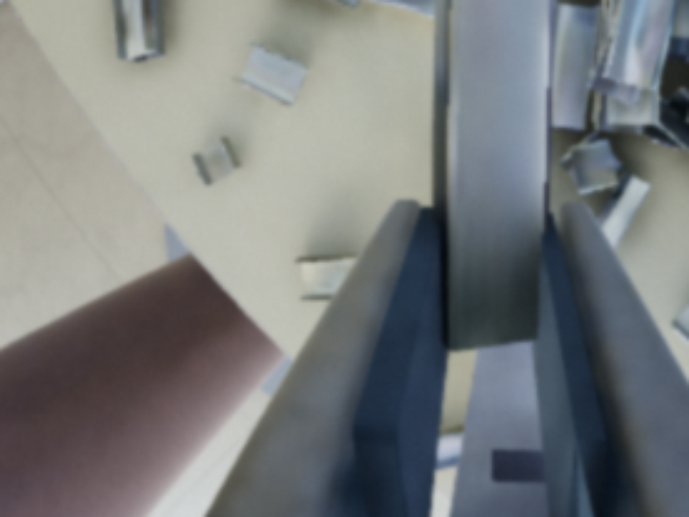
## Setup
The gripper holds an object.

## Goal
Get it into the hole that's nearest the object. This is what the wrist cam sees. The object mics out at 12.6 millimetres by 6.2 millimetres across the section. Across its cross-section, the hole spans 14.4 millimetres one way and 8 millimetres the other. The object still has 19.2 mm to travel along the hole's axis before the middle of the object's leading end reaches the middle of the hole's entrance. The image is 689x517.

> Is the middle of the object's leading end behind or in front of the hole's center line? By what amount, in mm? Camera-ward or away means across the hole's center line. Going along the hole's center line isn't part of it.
in front, 0.3 mm
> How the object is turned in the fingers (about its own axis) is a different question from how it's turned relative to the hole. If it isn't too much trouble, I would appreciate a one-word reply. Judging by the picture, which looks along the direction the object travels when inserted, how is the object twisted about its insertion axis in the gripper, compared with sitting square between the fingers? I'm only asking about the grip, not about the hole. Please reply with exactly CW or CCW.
CCW
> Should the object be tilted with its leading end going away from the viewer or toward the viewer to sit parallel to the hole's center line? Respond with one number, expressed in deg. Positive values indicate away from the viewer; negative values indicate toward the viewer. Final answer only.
0.2
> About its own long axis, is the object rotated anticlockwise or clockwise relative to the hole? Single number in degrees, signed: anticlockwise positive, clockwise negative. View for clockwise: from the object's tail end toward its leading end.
25.6
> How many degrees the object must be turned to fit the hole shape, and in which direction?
25.6° clockwise
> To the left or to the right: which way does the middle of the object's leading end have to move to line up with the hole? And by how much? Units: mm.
right, 7.5 mm
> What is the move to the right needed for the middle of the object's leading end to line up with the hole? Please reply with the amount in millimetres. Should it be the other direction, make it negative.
7.5
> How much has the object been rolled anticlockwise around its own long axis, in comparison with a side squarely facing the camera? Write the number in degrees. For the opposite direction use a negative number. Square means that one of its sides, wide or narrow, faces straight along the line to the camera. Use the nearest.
22.9
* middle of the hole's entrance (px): [544, 466]
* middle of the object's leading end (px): [490, 336]
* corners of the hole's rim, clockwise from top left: [492, 449], [593, 451], [600, 483], [489, 481]
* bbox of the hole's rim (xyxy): [489, 449, 600, 483]
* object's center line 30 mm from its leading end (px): [493, 88]
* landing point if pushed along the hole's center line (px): [488, 465]
